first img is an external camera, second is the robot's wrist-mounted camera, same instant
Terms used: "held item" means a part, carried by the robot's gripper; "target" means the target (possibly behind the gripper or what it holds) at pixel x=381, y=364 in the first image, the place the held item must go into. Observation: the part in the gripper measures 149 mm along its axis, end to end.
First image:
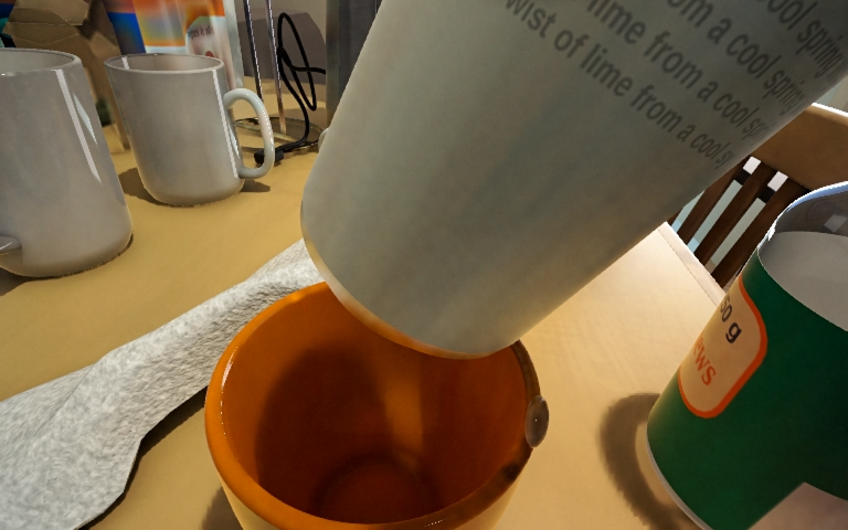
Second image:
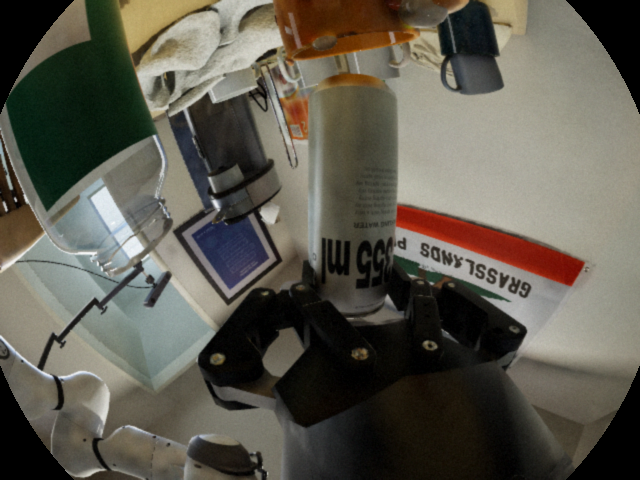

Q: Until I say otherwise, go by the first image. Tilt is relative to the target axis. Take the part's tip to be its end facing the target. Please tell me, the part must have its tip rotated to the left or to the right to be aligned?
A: To the right.
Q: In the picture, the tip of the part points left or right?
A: left
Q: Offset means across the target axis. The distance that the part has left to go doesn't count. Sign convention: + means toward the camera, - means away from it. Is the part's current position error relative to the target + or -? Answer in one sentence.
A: The error is -.
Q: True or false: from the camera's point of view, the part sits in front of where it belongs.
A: False
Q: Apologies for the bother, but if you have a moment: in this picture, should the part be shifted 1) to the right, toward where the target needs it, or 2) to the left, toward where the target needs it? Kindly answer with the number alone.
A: 2
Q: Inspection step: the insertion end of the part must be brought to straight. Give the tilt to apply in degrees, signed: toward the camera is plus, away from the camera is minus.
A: 10°
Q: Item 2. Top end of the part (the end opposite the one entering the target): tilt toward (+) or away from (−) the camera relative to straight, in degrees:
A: 10°
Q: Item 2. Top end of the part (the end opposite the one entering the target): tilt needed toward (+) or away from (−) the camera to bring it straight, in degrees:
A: -10°
